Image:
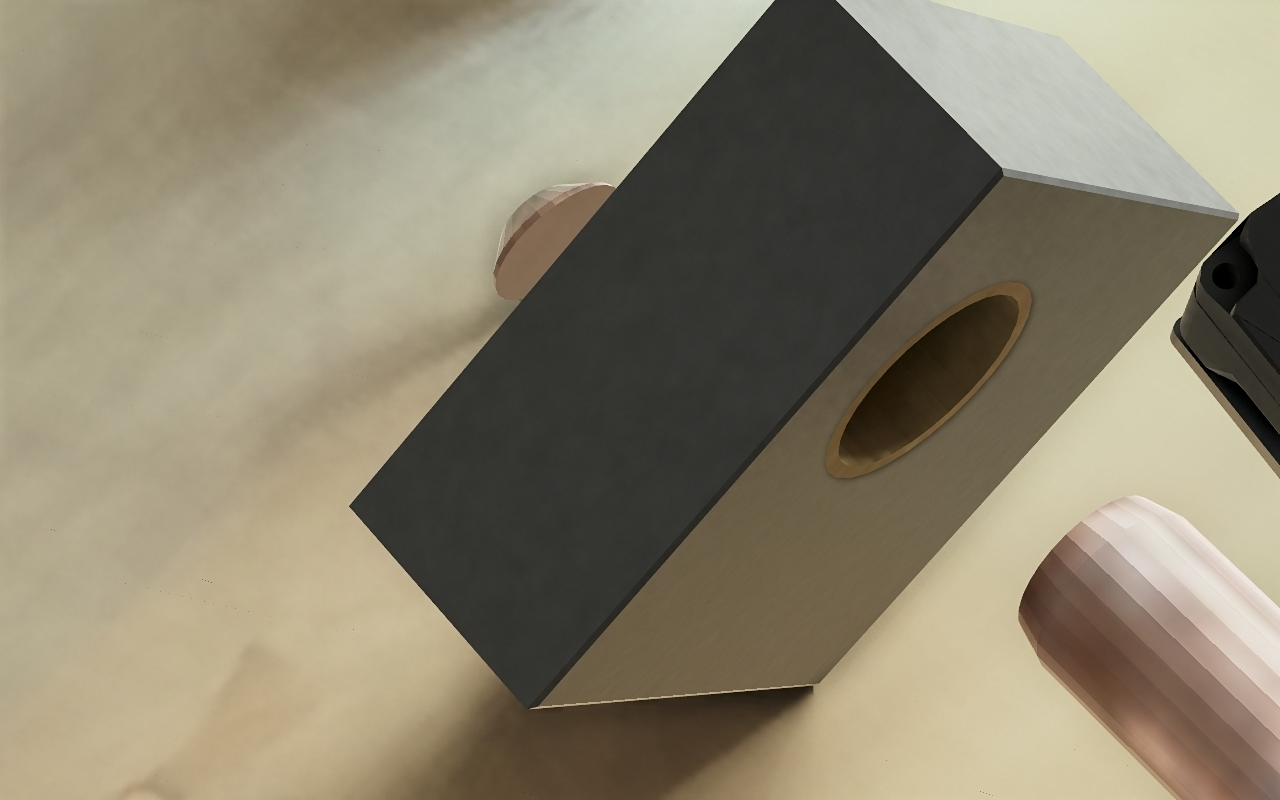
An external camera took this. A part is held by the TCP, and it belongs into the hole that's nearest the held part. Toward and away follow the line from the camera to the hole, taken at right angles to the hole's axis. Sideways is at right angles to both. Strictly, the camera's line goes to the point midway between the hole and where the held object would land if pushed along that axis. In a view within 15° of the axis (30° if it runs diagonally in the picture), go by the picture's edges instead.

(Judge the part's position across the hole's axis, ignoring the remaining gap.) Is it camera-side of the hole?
No.
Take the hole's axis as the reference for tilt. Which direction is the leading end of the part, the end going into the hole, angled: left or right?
left
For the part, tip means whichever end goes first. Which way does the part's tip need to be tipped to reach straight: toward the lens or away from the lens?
Toward the lens, by 9°.
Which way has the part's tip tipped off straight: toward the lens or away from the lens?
Away from the lens, by 9°.
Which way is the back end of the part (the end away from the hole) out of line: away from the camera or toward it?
Toward it
